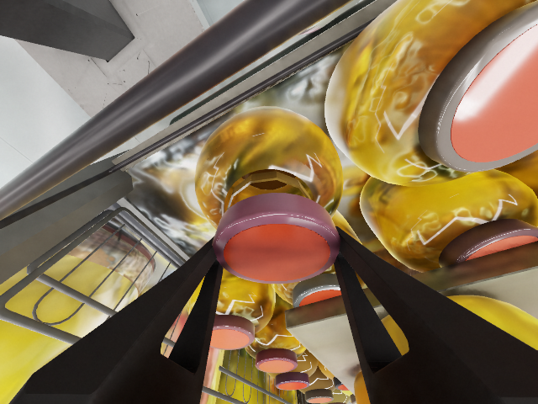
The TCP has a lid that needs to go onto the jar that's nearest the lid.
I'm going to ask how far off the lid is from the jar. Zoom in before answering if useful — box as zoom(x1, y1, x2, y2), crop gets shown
zoom(160, 150, 330, 320)
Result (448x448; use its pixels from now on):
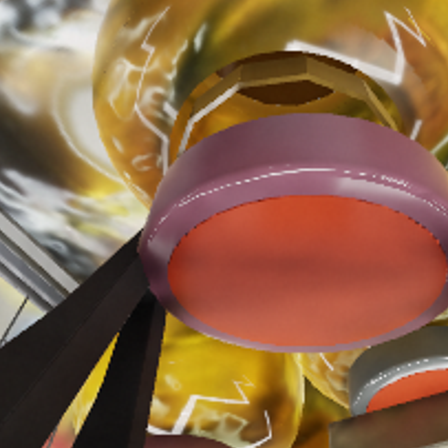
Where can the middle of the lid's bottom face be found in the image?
(304, 229)
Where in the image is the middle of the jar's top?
(290, 181)
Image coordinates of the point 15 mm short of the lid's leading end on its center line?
(307, 286)
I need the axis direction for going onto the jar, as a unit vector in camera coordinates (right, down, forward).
[-0.01, -0.53, 0.85]
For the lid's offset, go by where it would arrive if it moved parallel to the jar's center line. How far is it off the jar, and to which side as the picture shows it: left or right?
3.0 mm to the right
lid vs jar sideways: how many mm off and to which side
3.0 mm, right
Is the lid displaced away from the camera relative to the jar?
Yes
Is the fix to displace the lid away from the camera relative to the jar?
No
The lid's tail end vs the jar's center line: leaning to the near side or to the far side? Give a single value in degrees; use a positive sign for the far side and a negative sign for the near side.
10
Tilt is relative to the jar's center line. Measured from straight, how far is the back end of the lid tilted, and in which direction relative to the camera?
10°, away from the camera
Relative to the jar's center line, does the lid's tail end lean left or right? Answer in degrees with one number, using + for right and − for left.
-1
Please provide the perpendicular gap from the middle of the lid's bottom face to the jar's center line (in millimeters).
4.5 mm
